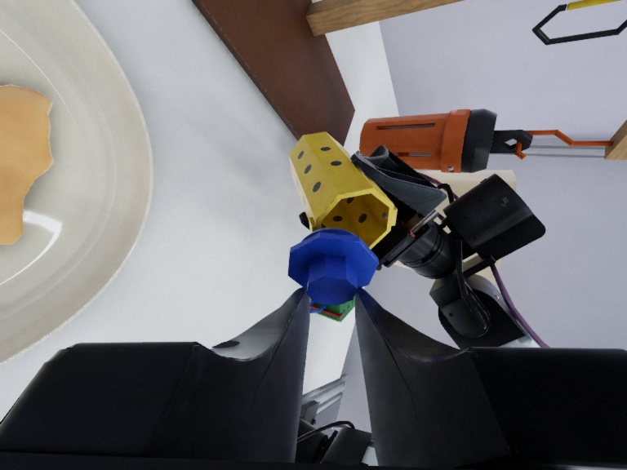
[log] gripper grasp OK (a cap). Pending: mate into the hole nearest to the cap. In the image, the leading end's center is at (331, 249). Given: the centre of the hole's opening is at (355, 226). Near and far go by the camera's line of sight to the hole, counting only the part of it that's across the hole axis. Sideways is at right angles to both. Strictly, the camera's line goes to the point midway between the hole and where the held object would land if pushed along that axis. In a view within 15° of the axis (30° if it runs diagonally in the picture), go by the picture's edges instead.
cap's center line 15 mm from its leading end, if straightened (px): (339, 267)
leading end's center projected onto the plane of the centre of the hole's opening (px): (328, 242)
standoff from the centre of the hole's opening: 0.006 m
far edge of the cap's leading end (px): (342, 268)

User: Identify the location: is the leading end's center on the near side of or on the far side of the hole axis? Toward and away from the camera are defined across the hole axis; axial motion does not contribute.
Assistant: far side

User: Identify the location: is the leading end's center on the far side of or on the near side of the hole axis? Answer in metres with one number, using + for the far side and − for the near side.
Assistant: 0.002

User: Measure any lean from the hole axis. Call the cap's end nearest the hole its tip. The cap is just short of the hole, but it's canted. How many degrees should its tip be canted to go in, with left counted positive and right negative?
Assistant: +16°

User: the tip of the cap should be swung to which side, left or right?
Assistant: left
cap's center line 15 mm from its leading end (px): (331, 269)
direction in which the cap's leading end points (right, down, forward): [0.05, -0.69, 0.72]
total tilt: 16°
